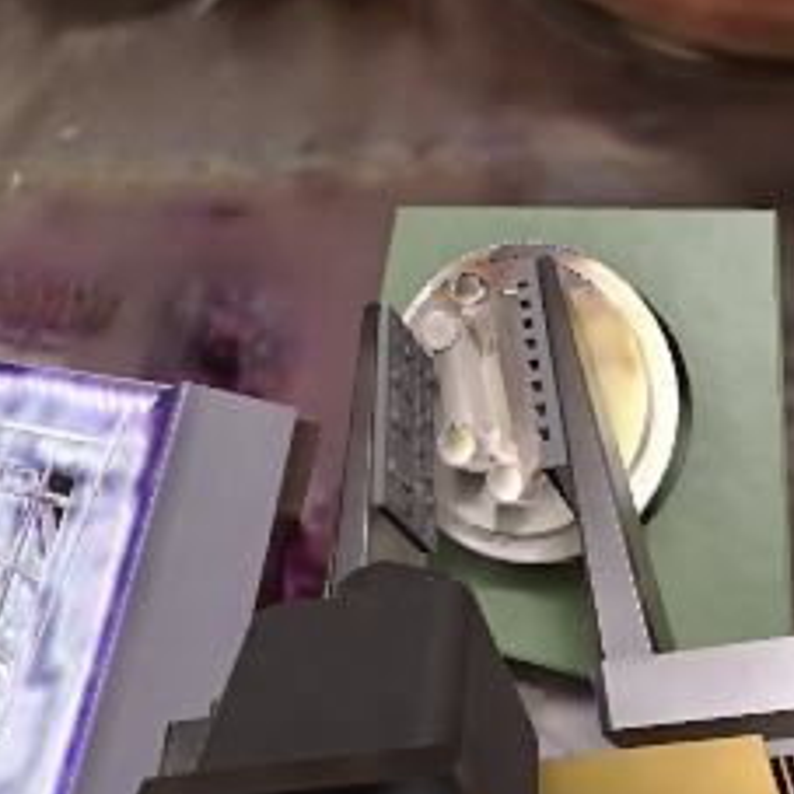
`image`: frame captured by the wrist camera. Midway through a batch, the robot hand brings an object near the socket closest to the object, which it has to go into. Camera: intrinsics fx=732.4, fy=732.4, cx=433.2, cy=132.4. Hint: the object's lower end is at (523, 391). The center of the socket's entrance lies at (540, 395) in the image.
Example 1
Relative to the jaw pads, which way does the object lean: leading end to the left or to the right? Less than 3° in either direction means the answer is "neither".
neither

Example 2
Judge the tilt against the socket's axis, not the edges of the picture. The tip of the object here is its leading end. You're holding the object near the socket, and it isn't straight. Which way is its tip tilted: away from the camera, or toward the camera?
away

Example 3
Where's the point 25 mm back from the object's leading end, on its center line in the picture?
(494, 377)

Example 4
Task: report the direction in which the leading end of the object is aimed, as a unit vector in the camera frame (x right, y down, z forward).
[0.34, 0.41, 0.85]

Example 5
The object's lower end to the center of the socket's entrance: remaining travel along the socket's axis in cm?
Unclear at this size: probably 0.40 to 2.50 cm. A closer look would settle it.

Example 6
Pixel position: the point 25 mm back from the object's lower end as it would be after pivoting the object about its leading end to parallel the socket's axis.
(487, 372)

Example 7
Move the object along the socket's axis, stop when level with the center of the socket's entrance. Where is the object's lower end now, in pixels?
(541, 400)
